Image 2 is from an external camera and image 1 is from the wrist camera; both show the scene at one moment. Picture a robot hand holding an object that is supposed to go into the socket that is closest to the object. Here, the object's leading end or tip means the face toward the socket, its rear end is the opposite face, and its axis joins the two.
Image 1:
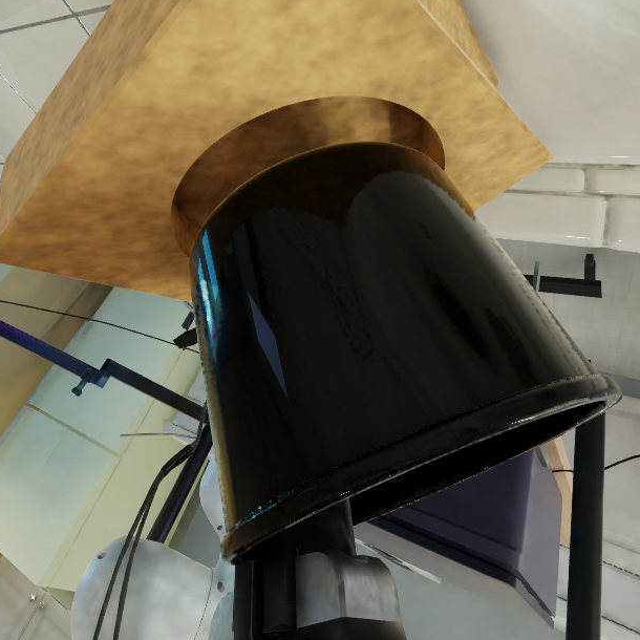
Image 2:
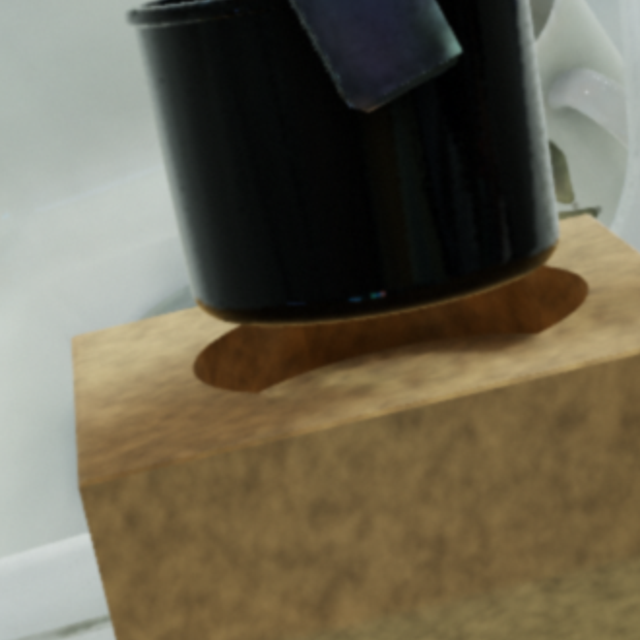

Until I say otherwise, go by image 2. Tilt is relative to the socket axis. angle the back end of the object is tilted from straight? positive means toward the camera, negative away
-3°
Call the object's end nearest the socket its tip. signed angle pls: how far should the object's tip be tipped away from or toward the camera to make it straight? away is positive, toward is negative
+3°
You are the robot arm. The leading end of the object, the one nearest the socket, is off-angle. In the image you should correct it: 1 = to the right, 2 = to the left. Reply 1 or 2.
1
